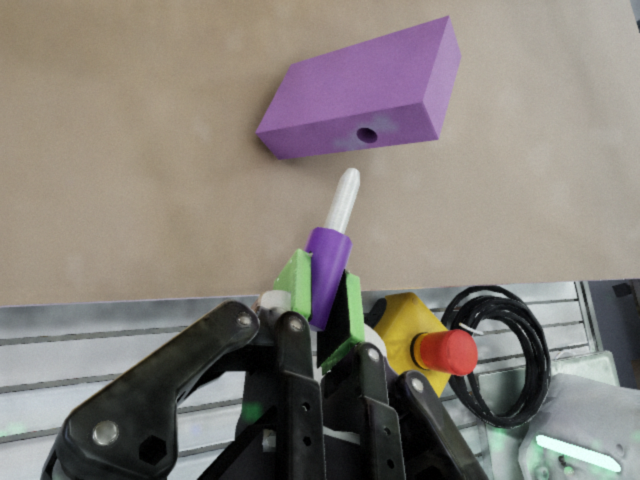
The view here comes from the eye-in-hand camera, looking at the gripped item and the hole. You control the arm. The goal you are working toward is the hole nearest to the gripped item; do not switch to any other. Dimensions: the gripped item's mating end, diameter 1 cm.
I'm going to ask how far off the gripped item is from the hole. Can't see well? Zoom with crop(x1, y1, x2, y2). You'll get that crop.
crop(290, 100, 420, 230)
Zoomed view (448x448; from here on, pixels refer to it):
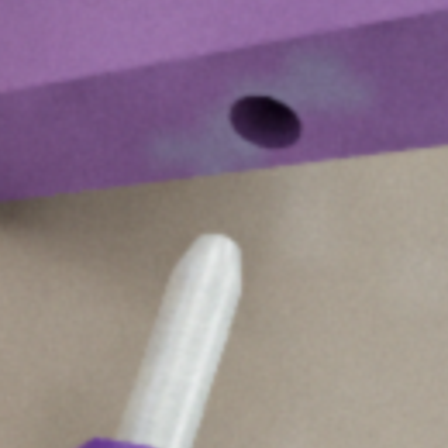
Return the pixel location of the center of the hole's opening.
[265, 122]
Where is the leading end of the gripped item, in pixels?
[218, 245]
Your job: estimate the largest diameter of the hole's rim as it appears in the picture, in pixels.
75 px
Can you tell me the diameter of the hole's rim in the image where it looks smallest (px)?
50 px
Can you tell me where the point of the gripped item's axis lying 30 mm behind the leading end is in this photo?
[157, 431]
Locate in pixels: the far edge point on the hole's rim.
[256, 145]
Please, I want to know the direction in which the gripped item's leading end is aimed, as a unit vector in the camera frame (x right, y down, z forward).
[0.30, -0.89, 0.34]
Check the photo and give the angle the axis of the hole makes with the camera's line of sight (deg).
50°
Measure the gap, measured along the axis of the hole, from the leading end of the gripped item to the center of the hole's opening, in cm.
2.14 cm
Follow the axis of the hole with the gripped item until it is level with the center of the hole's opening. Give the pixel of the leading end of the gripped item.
[261, 131]
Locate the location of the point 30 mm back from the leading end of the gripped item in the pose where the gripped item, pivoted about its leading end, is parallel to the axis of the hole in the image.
[152, 422]
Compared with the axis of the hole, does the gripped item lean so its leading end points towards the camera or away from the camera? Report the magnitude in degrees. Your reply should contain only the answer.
Towards, 4°
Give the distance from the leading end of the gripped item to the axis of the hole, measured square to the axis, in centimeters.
0.21 cm
